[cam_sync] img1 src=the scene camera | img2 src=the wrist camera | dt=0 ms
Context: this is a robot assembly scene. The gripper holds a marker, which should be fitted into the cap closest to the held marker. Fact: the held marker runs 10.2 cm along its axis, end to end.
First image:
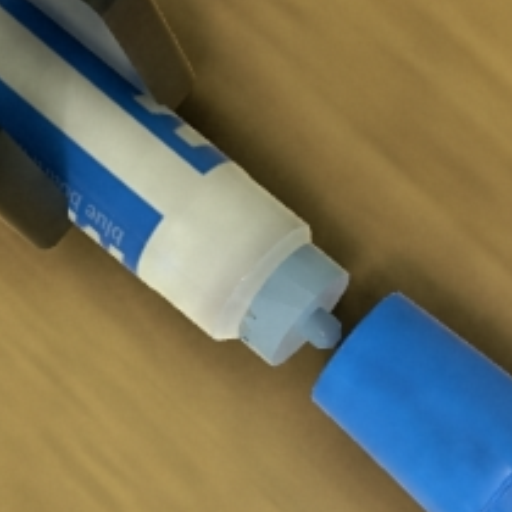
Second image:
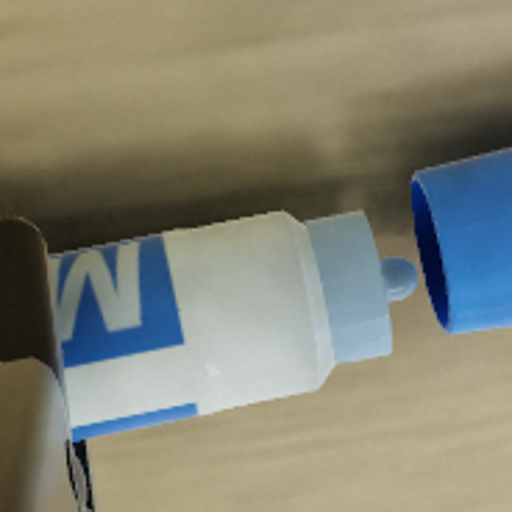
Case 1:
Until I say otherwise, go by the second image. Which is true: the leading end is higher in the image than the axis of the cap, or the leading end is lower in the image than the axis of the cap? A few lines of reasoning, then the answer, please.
Leading end at (417, 273), cap at (430, 253)
Gap along the axis ≈ 1.5 mm
Pushed straight in, it lands at (433, 270)
Its miss has a component of 16.5 px down in the image
Scale that way ≈ 10.73 px/mm
Offset = 16.5 / 10.73 = 1.5 mm
So: Lower

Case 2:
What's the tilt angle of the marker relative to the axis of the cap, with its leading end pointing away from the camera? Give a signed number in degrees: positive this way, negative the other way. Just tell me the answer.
0
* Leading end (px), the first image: (337, 342)
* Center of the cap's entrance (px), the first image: (354, 345)
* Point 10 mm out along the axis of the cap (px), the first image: (288, 290)
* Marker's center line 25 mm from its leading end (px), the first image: (174, 206)
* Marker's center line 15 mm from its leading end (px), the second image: (260, 305)
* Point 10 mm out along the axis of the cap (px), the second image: (325, 275)
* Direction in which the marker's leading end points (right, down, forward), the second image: [0.98, -0.20, 0.04]
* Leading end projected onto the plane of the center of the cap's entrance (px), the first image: (347, 351)

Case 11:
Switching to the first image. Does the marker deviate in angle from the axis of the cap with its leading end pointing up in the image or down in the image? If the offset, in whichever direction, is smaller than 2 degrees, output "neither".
neither
